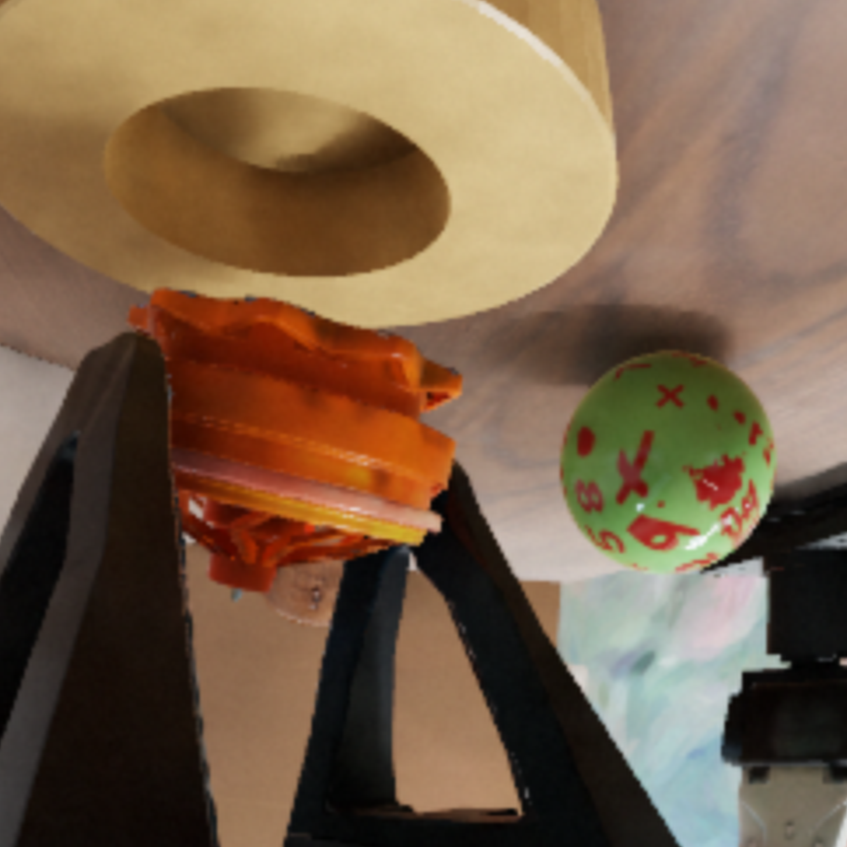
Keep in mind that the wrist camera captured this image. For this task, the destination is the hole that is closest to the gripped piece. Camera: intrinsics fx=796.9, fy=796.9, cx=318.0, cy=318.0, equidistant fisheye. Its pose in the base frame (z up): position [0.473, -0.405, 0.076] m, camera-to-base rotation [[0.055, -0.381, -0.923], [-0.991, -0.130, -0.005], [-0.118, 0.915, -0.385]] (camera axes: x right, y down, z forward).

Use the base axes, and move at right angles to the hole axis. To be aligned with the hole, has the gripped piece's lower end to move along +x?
yes
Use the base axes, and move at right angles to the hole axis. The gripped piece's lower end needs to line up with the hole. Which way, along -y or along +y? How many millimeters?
6.3 mm +y
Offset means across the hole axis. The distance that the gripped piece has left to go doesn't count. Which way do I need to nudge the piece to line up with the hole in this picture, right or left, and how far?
Left, 6.5 mm
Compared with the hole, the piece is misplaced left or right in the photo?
Right
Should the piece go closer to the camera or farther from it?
Closer
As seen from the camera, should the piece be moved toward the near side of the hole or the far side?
near
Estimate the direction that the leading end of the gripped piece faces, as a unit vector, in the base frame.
[0.14, -0.10, -0.98]
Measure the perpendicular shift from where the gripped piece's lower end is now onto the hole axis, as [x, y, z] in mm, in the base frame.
[4.3, 6.3, 0.0]
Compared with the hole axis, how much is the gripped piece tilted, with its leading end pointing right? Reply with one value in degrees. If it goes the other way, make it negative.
+5
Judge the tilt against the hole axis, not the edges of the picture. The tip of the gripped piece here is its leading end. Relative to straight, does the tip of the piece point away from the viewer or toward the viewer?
toward
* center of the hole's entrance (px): (274, 199)
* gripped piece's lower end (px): (295, 347)
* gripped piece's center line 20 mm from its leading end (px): (263, 480)
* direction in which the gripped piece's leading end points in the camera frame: [0.22, -0.94, 0.25]
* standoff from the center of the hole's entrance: 21.9 mm
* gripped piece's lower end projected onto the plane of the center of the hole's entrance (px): (313, 218)
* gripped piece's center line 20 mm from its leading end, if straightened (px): (277, 480)
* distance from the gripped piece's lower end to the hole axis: 7.6 mm
